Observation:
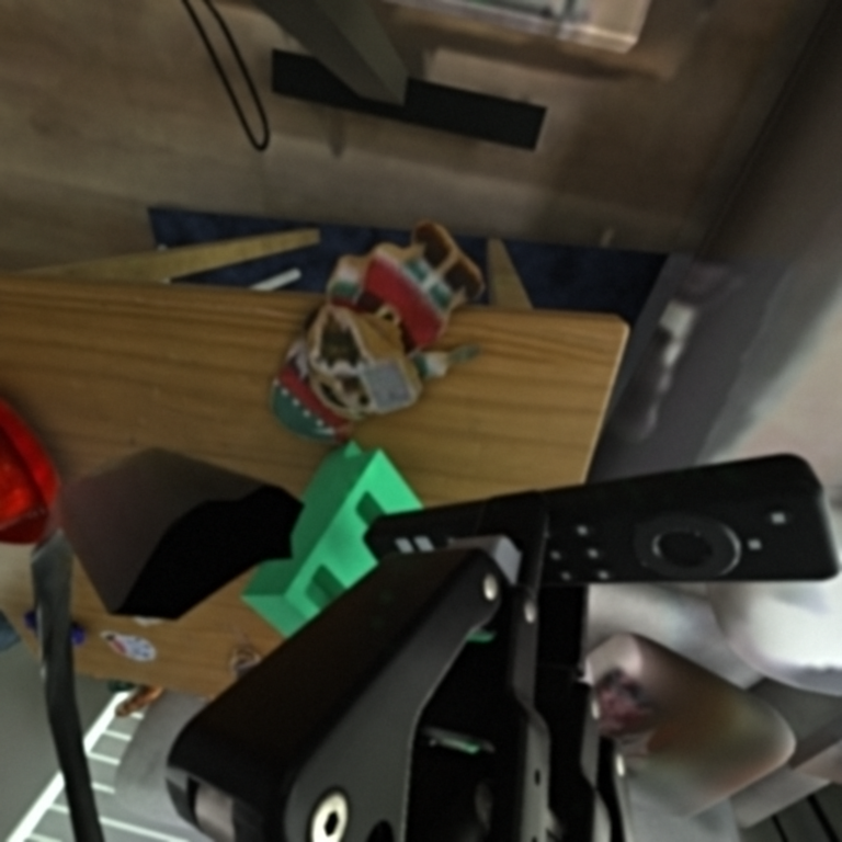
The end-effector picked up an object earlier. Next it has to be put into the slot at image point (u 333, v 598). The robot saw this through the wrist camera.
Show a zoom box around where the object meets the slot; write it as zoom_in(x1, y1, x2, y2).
zoom_in(200, 240, 710, 750)
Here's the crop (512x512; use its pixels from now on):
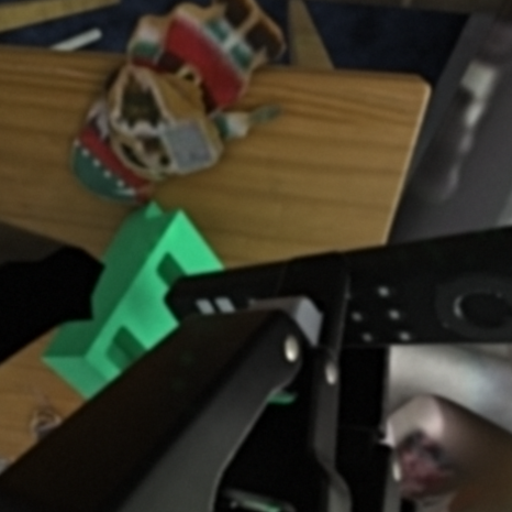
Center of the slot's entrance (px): (134, 359)
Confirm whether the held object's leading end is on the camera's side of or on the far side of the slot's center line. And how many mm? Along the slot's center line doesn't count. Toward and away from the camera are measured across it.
Far side, 5.8 mm
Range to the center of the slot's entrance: 21.1 cm
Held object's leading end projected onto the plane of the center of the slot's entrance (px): (144, 315)
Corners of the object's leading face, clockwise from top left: (175, 276), (205, 323), (191, 348), (158, 299)
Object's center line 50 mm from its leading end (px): (276, 304)
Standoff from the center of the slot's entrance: 26.6 mm
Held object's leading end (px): (183, 312)
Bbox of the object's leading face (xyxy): [158, 276, 205, 348]
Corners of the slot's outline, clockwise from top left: (122, 322), (162, 364), (146, 396), (102, 354)
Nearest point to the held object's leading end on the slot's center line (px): (174, 359)
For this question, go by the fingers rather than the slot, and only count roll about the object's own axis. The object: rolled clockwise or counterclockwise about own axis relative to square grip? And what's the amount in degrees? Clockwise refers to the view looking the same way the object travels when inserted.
Clockwise, 6°
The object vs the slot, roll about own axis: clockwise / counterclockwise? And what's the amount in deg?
Clockwise, 7°
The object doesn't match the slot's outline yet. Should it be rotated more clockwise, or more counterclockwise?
It should be rotated more counterclockwise.
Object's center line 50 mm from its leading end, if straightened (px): (276, 303)
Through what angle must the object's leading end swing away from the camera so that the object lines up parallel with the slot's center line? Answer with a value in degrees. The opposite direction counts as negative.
-1
